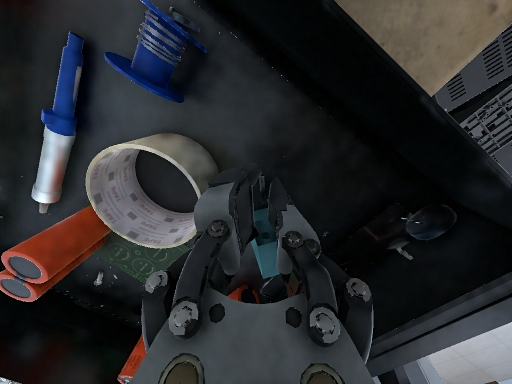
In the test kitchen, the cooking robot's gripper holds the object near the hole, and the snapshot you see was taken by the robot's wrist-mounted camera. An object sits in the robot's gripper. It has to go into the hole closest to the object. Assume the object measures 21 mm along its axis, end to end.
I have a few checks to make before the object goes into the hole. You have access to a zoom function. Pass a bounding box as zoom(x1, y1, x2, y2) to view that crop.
zoom(210, 170, 310, 270)
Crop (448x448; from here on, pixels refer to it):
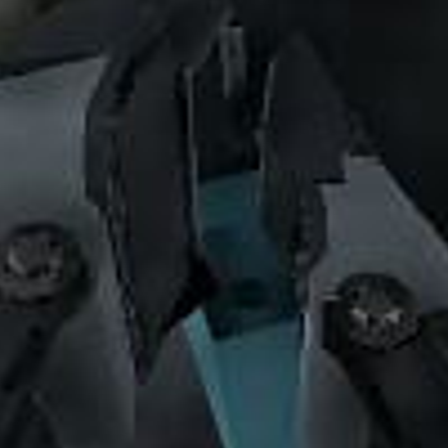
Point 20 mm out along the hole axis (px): (237, 198)
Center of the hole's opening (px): (250, 293)
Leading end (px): (244, 147)
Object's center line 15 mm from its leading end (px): (234, 61)
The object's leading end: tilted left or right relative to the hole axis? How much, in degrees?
1.3° left
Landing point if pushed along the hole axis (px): (262, 289)
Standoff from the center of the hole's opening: 29.3 mm
